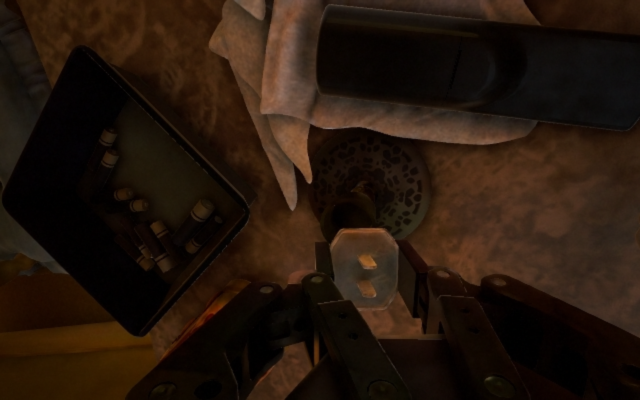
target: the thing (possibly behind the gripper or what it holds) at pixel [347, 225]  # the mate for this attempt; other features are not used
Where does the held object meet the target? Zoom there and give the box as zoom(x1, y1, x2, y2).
zoom(260, 160, 460, 360)
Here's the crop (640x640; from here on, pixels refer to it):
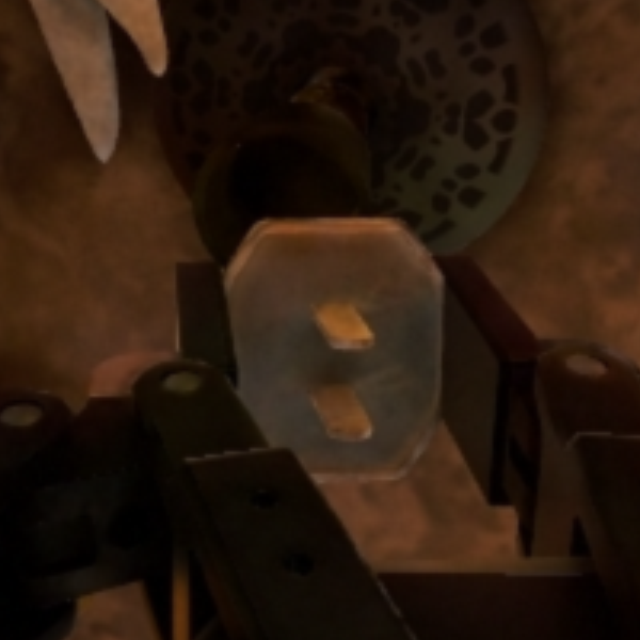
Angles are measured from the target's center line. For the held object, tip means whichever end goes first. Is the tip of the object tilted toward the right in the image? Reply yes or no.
no
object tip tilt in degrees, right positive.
-13
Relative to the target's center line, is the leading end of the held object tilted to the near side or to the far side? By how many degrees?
Far side, 14°
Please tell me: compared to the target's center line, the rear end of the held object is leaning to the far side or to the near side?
Near side
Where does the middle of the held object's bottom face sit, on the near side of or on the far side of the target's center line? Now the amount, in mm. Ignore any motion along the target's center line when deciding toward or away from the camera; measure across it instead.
Far side, 11.6 mm
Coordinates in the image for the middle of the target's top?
(280, 210)
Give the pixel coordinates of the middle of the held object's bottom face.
(328, 346)
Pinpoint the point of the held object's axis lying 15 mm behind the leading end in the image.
(347, 380)
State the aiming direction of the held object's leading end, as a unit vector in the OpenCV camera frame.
[-0.05, -0.11, 0.99]
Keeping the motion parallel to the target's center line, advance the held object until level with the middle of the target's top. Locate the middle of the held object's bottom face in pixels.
(340, 304)
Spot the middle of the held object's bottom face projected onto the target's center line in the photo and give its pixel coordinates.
(262, 244)
